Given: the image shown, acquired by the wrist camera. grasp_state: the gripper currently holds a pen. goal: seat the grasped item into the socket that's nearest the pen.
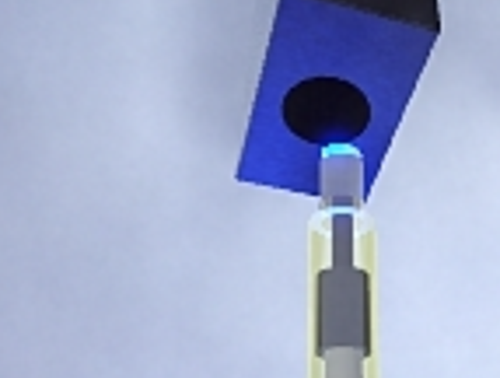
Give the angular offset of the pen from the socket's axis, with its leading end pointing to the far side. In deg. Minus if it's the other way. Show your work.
If it were straight, the pen would be seen about 44° from end-on
It's seen about 58° from end-on
Its rear end leans 58 - 44 = 14° to the far side, so its leading end points to the near side
=> -14
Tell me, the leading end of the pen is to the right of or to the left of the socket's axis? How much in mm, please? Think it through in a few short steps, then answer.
Leading end at [341, 155], socket at [326, 112]
Gap along the axis ≈ 8.4 mm
Pushed straight in, it lands at [341, 117]
Its miss has a component of 15.2 px right
Scale that way ≈ 6.54 px/mm
Offset = 15.2 / 6.54 = 2.3 mm
=> Right, 2.3 mm
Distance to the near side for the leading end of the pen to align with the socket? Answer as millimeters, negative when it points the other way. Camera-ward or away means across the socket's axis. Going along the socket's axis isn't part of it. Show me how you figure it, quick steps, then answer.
Leading end at [341, 155], socket at [326, 112]
Gap along the axis ≈ 8.4 mm
Pushed straight in, it lands at [341, 117]
Its miss has a component of 4.2 px to the far side
Scale that way ≈ 5.05 px/mm
Offset = 4.2 / 5.05 = 0.8 mm
=> +0.8
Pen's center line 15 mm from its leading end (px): [342, 246]
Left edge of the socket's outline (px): [281, 111]
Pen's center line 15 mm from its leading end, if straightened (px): [341, 232]
